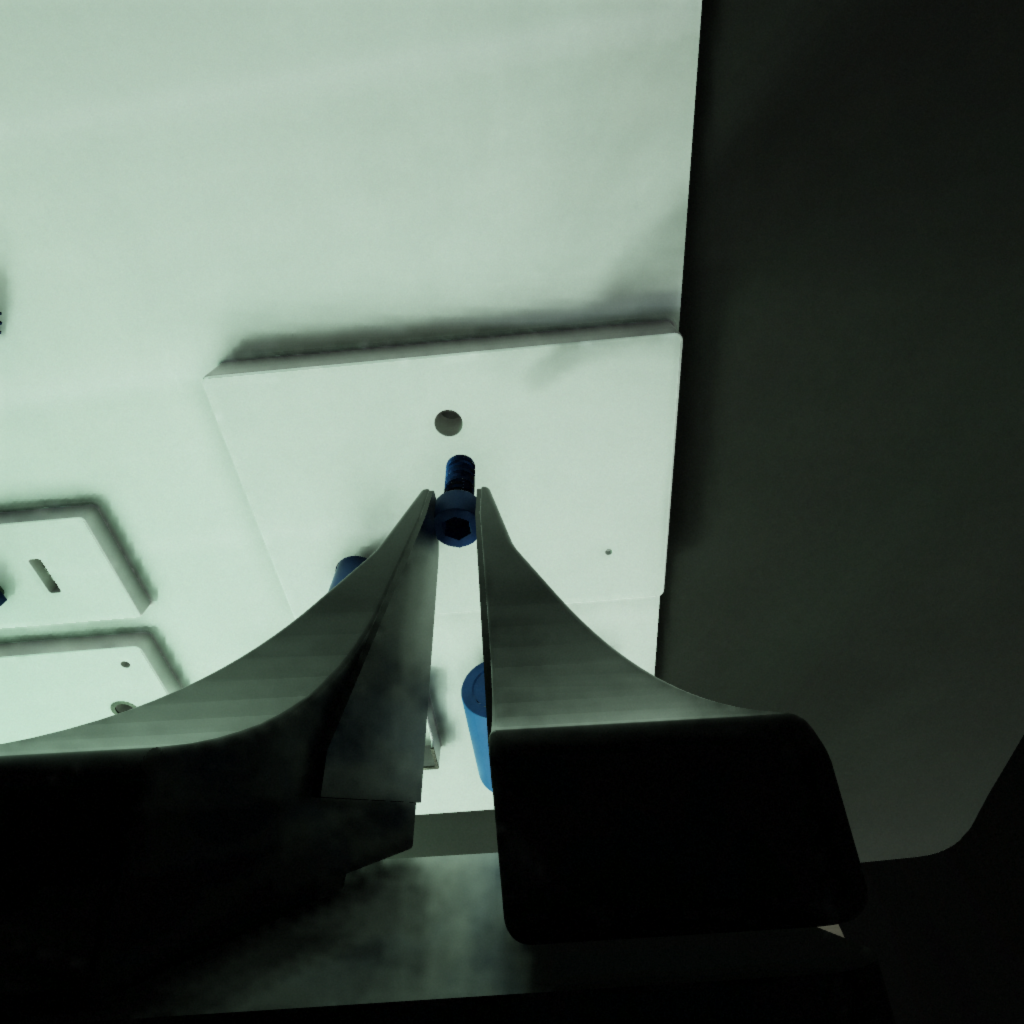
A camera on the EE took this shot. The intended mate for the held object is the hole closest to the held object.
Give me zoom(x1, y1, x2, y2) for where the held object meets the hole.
zoom(370, 370, 540, 540)
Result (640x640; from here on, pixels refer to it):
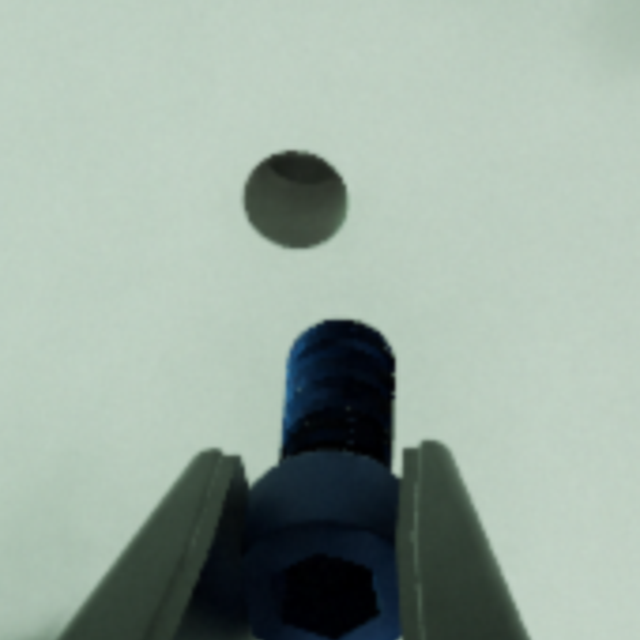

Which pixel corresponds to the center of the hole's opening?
(296, 200)

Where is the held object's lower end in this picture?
(341, 360)

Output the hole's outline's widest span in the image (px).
105 px

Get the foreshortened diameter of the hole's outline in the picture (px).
95 px

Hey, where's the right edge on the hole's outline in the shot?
(348, 208)

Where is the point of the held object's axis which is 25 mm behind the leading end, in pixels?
(325, 563)

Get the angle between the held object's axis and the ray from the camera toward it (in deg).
33 degrees

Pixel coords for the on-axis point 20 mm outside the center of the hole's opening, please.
(278, 303)

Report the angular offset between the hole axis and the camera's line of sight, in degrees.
24 degrees

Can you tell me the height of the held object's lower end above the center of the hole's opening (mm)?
27.7 mm

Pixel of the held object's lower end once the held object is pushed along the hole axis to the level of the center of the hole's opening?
(357, 210)

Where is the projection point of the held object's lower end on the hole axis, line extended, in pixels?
(271, 349)

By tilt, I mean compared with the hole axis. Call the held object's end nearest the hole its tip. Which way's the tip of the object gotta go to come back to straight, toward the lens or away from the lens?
Away

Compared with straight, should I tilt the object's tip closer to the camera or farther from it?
Farther from the camera.
